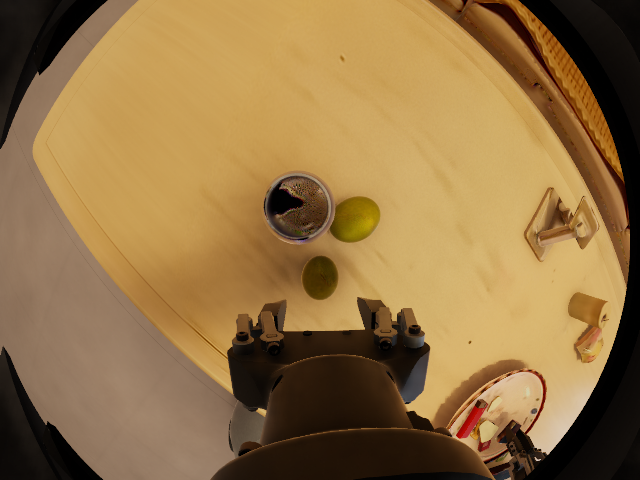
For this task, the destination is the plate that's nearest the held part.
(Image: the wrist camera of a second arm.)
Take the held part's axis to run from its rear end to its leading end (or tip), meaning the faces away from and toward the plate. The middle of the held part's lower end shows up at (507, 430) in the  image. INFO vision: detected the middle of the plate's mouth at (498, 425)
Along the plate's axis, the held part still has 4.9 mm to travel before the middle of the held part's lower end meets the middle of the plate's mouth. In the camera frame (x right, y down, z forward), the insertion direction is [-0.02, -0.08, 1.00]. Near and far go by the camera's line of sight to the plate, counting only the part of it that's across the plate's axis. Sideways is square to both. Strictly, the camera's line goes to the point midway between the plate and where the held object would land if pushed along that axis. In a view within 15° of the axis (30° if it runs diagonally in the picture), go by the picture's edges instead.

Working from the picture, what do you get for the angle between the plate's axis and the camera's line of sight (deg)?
57 deg

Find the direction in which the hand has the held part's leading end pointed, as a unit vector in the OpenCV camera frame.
[-0.02, -0.09, 1.00]

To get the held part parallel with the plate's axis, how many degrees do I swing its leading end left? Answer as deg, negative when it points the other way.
0

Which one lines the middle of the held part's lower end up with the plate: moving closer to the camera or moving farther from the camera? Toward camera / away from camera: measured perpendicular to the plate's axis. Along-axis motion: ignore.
Closer

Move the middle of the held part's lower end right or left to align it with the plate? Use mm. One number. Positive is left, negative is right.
6

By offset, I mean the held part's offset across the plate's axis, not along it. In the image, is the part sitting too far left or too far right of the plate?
Right
